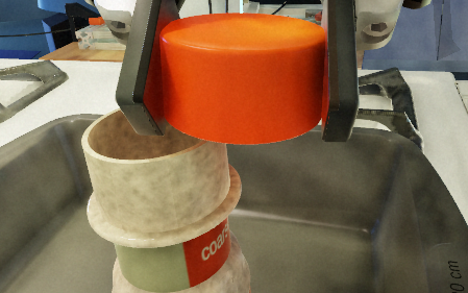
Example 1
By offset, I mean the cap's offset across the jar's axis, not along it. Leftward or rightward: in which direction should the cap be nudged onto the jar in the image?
Leftward
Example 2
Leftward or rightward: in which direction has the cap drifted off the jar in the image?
Rightward
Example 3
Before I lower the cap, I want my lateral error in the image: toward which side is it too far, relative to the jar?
The right.
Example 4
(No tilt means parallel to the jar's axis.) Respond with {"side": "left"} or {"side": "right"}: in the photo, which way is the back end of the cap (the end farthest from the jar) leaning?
{"side": "right"}
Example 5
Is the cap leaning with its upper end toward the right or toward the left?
Its upper end is leaning toward the right.
